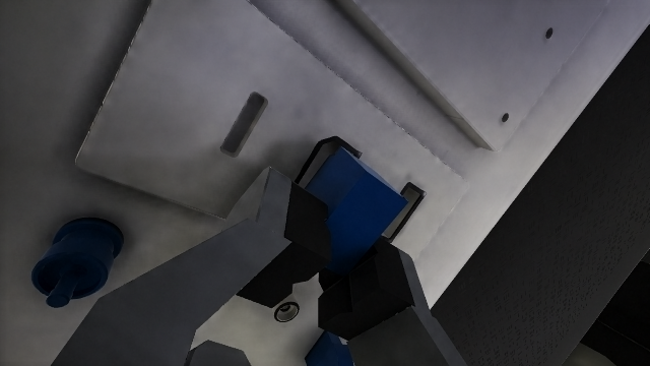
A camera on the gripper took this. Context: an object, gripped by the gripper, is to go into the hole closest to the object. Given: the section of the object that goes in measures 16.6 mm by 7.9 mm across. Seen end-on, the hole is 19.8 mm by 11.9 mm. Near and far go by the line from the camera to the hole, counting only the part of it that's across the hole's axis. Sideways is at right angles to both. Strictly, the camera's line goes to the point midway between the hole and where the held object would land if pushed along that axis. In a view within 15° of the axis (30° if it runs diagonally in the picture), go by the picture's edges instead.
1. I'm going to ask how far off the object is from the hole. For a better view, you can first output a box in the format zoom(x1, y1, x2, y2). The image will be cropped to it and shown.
zoom(260, 70, 430, 240)
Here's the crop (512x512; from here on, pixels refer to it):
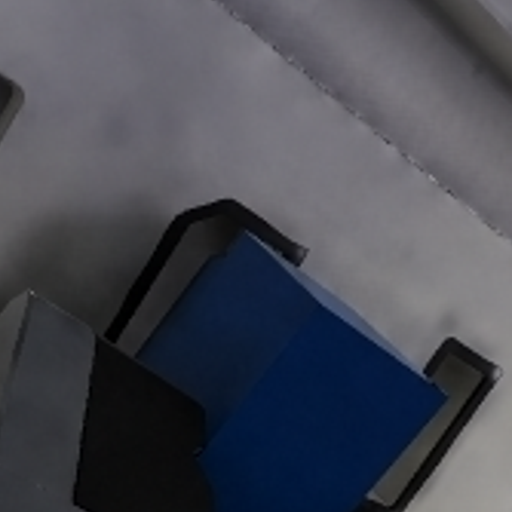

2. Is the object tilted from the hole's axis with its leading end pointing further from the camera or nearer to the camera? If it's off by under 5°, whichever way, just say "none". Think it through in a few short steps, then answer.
If it were straight, the object would be seen about 33° from end-on
It's seen about 24° from end-on
Its back end leans 33 - 24 = 9° nearer to the camera, so its leading end points further from the camera
So: further

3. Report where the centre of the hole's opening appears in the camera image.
(195, 314)

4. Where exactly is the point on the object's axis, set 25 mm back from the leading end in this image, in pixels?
(278, 463)

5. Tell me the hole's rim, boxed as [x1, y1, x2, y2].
[110, 216, 286, 412]

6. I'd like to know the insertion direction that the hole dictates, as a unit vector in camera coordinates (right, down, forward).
[-0.39, -0.39, 0.83]

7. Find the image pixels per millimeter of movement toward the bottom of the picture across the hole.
10.0

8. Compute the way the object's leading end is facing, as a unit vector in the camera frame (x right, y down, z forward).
[-0.20, -0.37, 0.91]

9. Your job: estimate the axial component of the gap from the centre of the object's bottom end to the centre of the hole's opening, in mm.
4.6 mm

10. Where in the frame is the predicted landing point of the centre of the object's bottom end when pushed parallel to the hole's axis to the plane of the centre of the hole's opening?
(183, 313)

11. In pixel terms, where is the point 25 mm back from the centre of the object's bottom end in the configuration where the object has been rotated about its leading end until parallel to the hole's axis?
(342, 468)
